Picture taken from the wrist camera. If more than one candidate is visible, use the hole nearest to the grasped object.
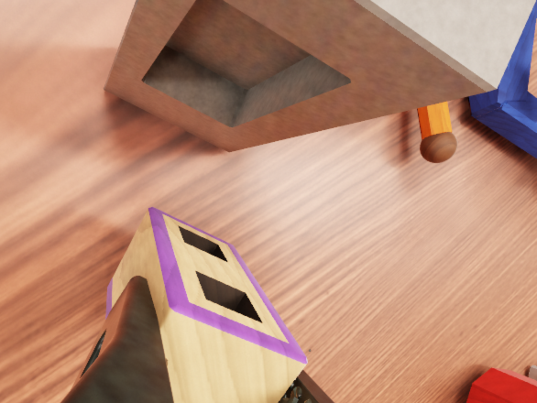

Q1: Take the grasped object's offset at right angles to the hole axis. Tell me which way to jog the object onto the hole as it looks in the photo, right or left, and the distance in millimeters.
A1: Left, 15.6 millimeters

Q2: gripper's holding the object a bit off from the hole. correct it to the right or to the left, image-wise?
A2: to the left

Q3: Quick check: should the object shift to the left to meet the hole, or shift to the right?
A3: It should shift to the left.

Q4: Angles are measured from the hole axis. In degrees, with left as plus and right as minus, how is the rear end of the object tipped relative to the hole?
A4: +7°

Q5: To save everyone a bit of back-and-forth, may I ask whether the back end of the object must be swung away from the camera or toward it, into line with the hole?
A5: Toward
